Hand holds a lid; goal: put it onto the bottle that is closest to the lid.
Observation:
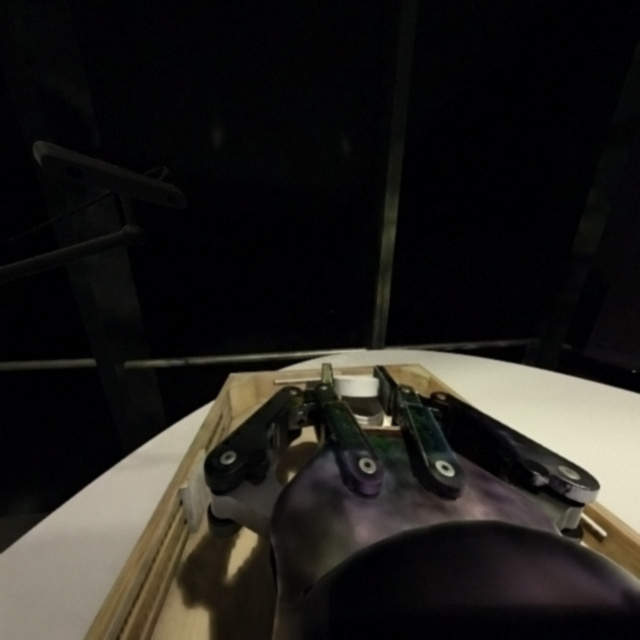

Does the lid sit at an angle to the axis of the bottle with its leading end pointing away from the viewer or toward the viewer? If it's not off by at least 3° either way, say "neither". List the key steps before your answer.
Leading end at [353, 392]
10 mm back along its center line: [353, 379]
If it were straight, that would be at [354, 381]
The difference has a component of 3.2 px away from the viewer
At about 0.7 px/mm, that's 3.2 / 0.7 = 4.6 mm
Its top leans asin(4.6 / 10) = 27° that way, so its leading end points toward the viewer
Final answer: Toward
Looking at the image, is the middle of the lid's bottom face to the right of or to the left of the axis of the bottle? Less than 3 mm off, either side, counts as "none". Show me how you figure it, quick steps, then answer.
Leading end at [353, 392], bottle at [361, 402]
Gap along the axis ≈ 11.2 mm
Pushed straight on, it lands at [352, 404]
Its miss has a component of 9.1 px to the left
Scale that way ≈ 1.27 px/mm
Offset = 9.1 / 1.27 = 7.2 mm
Final answer: Left
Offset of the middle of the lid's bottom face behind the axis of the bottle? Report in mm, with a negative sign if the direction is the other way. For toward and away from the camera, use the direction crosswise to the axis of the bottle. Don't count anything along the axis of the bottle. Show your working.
Leading end at [353, 392], bottle at [361, 402]
Gap along the axis ≈ 11.2 mm
Pushed straight on, it lands at [352, 404]
Its miss has a component of 4.0 px toward the viewer
Scale that way ≈ 0.82 px/mm
Offset = 4.0 / 0.82 = 4.9 mm
Final answer: -4.9
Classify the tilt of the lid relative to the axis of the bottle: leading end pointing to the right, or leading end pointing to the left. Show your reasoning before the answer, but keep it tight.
Leading end at [353, 392]
10 mm back along its center line: [353, 379]
If it were straight, that would be at [354, 381]
The difference has a component of 1.3 px to the left
At about 1.3 px/mm, that's 1.3 / 1.3 = 1.0 mm
Its top leans asin(1.0 / 10) = 6° that way, so its leading end points to the right
Final answer: Right
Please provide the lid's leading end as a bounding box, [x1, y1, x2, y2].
[328, 388, 379, 397]
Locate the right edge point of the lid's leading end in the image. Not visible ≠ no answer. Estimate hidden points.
[379, 394]
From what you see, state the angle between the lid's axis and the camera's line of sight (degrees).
82°
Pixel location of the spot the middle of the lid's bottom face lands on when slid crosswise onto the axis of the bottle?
[362, 390]
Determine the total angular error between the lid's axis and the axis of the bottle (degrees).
28°
